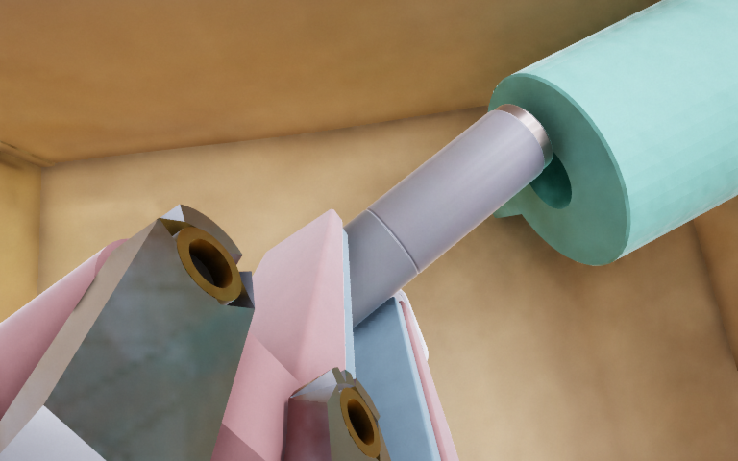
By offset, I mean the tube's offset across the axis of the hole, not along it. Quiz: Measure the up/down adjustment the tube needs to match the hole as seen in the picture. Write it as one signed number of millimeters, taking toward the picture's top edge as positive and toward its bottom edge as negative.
-13 mm
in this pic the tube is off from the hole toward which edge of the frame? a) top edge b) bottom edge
a
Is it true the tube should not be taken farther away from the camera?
No
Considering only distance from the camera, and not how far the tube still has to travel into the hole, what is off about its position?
It is too close to the camera
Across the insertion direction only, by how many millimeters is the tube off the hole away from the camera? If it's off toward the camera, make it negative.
-9 mm
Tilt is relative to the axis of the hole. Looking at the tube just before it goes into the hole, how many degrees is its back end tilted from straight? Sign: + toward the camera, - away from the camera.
+2°
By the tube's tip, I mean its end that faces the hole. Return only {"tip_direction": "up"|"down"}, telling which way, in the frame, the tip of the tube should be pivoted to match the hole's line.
{"tip_direction": "down"}
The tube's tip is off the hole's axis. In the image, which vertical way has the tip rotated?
Up
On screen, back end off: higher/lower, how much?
Lower, 12°
